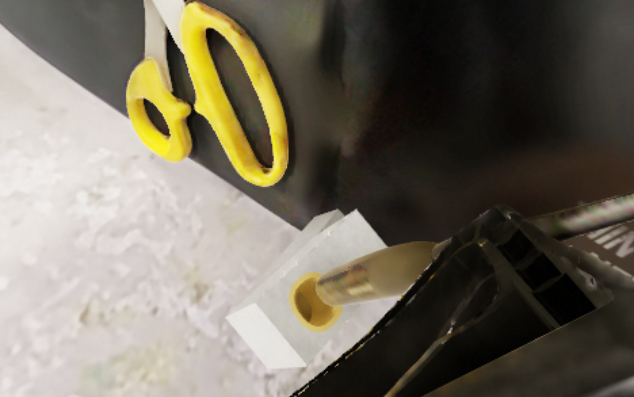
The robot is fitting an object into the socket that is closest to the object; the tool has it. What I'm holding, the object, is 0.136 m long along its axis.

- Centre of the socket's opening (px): [316, 301]
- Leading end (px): [329, 289]
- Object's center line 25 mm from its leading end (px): [358, 281]
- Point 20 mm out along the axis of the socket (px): [339, 293]
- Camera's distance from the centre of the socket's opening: 18.1 cm
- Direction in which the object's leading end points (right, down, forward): [-0.45, 0.33, 0.83]
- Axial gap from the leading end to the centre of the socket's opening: 1.8 mm
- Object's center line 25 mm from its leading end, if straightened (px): [360, 277]
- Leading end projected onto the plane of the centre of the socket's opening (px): [327, 289]
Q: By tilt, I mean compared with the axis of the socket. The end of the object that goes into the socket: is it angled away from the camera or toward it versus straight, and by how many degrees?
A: Away from the camera, 2.4°
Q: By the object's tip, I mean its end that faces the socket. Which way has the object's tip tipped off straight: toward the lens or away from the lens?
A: Away from the lens, by 2.4°.
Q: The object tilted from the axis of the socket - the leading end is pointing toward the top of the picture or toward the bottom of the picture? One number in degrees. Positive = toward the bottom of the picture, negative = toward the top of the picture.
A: -2.4
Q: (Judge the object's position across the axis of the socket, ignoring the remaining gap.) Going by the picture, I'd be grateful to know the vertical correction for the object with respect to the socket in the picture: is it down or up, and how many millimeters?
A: Down, 2.5 mm
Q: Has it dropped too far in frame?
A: No
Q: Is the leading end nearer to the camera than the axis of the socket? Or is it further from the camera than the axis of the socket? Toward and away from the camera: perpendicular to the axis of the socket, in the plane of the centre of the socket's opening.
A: Further
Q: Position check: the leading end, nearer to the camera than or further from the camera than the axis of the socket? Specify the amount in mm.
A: 5.3 mm further
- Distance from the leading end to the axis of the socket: 5.9 mm
